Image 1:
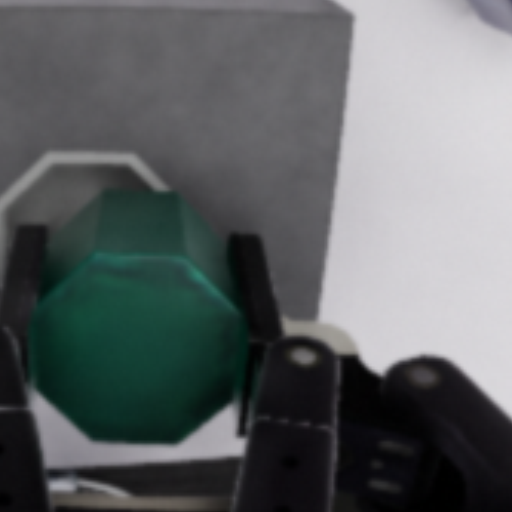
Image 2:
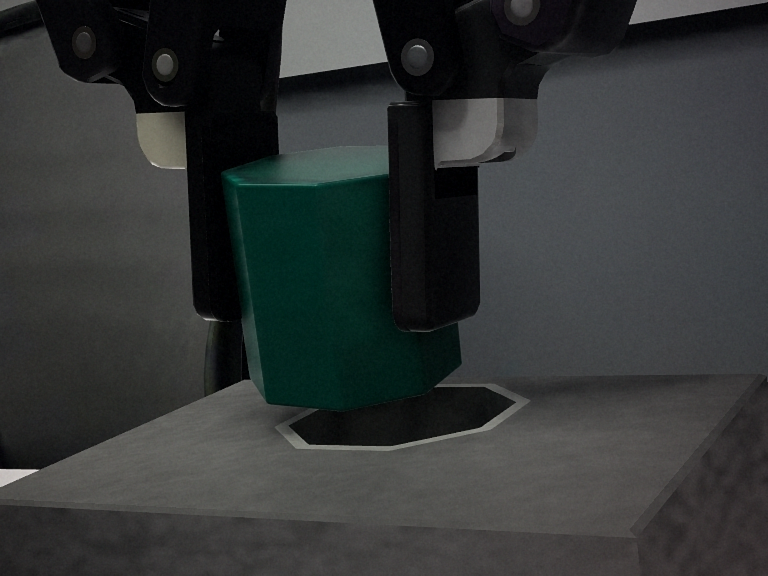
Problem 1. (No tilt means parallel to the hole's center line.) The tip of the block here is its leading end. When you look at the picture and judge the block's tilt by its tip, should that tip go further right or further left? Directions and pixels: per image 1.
The tip should go further left.

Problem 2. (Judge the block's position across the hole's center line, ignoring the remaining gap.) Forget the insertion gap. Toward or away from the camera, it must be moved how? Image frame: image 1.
Toward the camera

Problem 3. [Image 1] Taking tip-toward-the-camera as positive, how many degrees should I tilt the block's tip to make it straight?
6 degrees

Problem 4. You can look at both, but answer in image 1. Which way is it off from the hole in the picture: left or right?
Right

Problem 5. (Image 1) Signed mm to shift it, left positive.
9.7 mm

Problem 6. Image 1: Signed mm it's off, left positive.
-9.7 mm
